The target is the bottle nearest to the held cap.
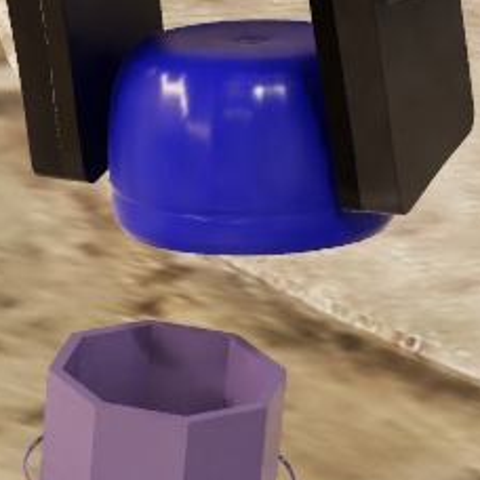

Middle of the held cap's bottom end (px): x=256, y=223
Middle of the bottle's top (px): x=168, y=369
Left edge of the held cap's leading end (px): x=114, y=226
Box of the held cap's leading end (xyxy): [115, 190, 397, 258]
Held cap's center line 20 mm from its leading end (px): x=251, y=44
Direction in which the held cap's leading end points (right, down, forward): [0.03, 0.97, 0.26]
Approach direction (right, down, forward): [-0.08, 0.91, 0.41]
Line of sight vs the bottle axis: 65 deg
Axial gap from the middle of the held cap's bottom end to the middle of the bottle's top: 15.9 mm
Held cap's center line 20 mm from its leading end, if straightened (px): x=272, y=53
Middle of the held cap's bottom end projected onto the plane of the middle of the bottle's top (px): x=243, y=354
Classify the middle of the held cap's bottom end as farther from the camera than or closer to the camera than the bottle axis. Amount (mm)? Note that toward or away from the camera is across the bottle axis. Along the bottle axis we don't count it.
Farther, 5.8 mm
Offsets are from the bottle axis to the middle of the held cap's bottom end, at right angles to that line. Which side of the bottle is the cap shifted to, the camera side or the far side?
The far side, 5.8 mm.
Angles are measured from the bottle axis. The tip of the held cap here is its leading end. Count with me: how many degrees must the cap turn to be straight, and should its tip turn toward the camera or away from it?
9 degrees, away from the camera.
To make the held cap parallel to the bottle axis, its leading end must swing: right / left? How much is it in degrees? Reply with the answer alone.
Left, 7 deg
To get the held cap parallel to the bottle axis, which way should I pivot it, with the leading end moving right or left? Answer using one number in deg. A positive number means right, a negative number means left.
-7
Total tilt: 11 deg
